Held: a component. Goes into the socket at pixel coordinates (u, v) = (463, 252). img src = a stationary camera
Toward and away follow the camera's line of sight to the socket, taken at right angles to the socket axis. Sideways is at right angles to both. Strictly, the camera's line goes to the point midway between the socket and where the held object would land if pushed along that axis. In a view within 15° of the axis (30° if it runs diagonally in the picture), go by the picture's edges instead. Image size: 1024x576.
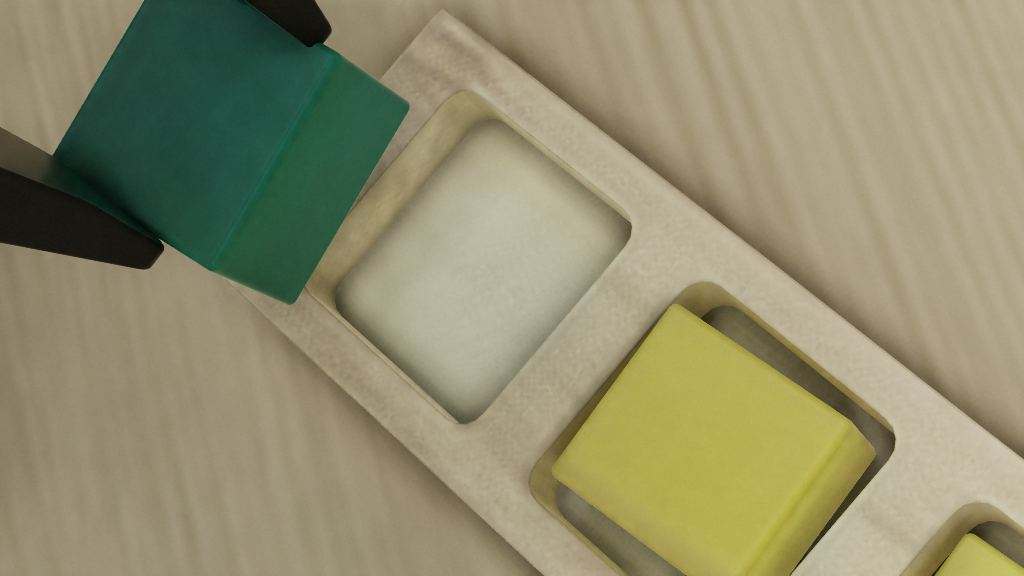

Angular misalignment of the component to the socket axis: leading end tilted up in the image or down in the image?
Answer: Up
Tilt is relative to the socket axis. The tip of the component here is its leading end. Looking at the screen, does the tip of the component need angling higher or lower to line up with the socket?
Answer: Lower
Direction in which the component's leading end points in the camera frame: [0.36, 0.20, 0.91]
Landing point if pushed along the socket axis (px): (332, 206)
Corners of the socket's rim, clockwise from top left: (461, 79), (643, 224), (464, 435), (291, 279)
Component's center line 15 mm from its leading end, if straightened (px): (224, 119)
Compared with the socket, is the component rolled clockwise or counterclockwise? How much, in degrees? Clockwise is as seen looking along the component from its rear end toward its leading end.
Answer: 8 deg counterclockwise
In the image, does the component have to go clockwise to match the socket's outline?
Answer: Yes.
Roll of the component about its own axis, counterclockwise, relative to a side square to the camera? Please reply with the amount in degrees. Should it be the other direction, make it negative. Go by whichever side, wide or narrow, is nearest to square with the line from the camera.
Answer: -1
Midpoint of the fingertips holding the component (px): (234, 130)
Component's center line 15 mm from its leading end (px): (222, 129)
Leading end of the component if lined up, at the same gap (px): (408, 205)
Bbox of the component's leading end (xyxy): [134, 11, 415, 309]
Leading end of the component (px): (272, 157)
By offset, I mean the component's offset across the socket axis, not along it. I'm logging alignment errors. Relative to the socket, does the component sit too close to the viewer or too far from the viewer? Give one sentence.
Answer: It sits too far from the viewer.
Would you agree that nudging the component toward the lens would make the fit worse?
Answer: No
